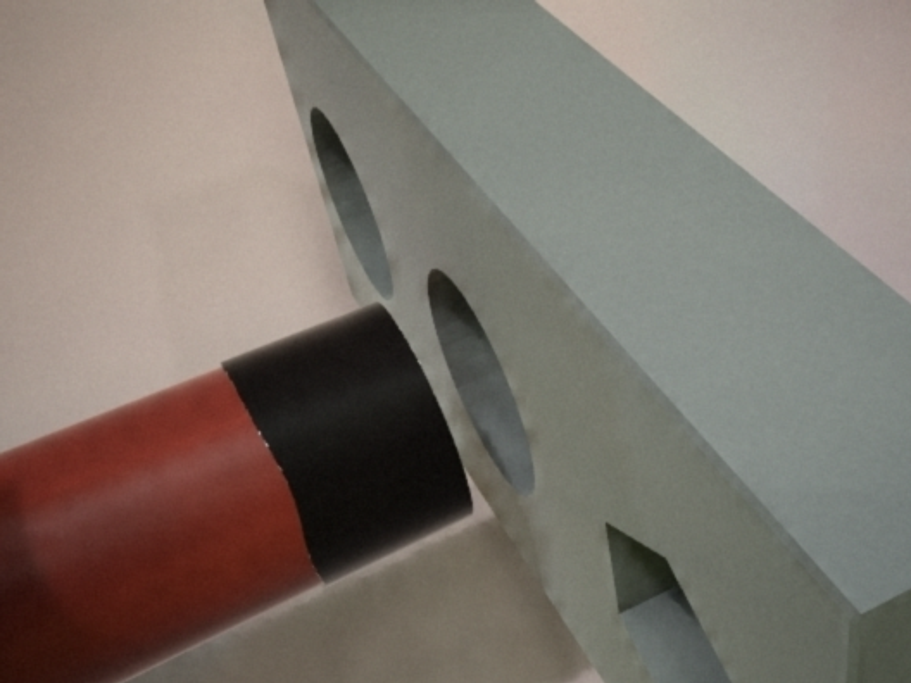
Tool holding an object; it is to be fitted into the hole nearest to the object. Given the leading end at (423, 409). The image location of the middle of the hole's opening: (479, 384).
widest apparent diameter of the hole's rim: 247 px
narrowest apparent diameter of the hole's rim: 50 px
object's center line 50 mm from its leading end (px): (96, 552)
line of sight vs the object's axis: 82°
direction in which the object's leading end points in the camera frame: [0.89, -0.40, 0.23]
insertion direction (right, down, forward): [0.89, -0.39, 0.24]
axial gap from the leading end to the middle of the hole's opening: 10 mm
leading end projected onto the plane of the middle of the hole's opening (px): (481, 384)
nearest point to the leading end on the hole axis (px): (420, 408)
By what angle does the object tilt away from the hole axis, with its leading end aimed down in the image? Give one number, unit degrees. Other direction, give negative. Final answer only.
-1
